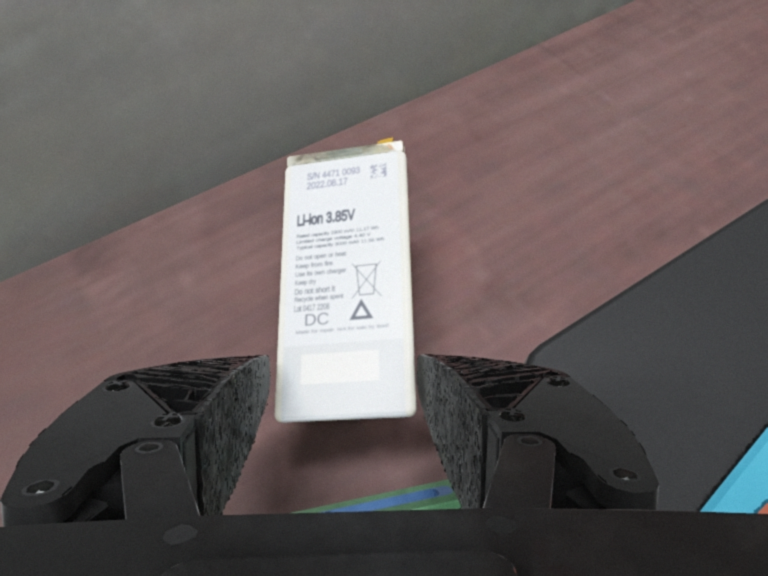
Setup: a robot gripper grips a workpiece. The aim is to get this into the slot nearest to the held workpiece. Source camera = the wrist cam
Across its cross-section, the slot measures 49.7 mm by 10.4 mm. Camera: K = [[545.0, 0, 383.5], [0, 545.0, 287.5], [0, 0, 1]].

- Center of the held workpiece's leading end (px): (344, 419)
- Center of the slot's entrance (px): (358, 508)
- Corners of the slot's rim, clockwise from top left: (279, 521), (435, 488), (441, 495), (274, 531)
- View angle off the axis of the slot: 76.9 deg
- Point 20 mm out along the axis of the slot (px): (347, 441)
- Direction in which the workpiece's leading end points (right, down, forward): [0.02, 0.94, -0.33]
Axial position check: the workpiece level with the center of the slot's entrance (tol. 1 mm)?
No
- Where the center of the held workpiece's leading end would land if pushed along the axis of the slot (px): (360, 512)
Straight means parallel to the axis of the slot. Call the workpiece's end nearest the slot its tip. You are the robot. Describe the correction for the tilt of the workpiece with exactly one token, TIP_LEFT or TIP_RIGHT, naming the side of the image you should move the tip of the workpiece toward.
TIP_RIGHT
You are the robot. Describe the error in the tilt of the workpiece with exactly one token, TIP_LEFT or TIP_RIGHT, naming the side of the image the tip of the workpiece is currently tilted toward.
TIP_LEFT
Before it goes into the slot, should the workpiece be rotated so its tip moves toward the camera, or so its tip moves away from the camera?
It should be rotated so its tip moves away from the camera.
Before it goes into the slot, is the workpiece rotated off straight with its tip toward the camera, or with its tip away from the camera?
It's rotated with its tip toward the camera.
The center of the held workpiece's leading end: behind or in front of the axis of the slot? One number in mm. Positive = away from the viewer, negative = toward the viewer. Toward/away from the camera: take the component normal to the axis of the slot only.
-5.2
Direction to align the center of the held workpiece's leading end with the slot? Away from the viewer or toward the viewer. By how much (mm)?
Away, 5.2 mm
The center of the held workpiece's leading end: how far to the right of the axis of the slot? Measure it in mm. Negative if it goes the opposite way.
+0.3
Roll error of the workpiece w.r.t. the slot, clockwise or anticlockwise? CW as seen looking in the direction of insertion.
Clockwise
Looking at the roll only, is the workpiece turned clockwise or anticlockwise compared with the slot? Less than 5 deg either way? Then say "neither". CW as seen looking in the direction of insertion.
Clockwise
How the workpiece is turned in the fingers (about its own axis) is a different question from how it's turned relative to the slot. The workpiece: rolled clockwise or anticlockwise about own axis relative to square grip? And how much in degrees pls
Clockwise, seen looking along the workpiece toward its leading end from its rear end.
Clockwise, 16.1 deg
